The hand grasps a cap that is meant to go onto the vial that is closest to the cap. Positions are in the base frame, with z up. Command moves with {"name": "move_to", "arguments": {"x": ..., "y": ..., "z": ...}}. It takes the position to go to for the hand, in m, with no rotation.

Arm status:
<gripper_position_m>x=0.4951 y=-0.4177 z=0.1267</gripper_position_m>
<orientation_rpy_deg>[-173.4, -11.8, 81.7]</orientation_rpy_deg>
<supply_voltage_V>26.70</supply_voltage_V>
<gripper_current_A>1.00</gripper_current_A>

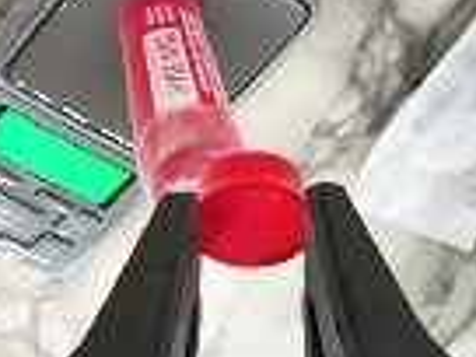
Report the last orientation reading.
[-173.4, -11.8, 81.7]
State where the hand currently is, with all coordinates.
x=0.4951 y=-0.4177 z=0.1267
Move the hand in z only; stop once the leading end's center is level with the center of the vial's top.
{"name": "move_to", "arguments": {"x": 0.4951, "y": -0.4177, "z": 0.1230}}
